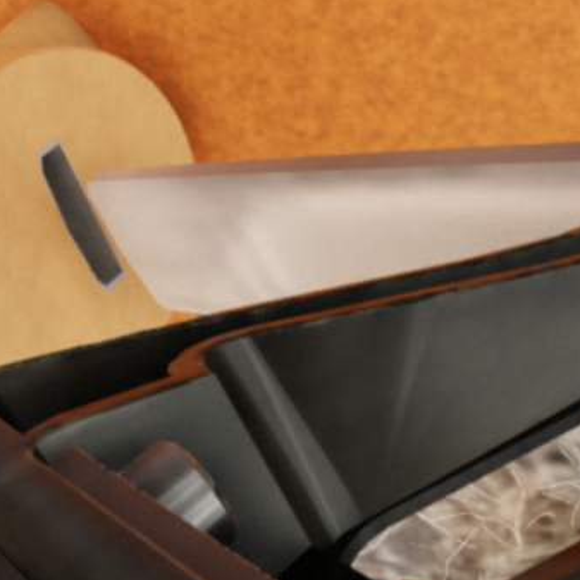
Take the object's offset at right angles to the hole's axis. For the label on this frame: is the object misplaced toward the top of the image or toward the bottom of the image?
Bottom
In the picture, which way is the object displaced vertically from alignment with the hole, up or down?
Down
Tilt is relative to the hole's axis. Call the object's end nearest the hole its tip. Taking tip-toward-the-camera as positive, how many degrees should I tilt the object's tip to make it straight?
18 degrees
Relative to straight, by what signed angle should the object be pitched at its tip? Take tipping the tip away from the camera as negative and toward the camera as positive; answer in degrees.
+18°
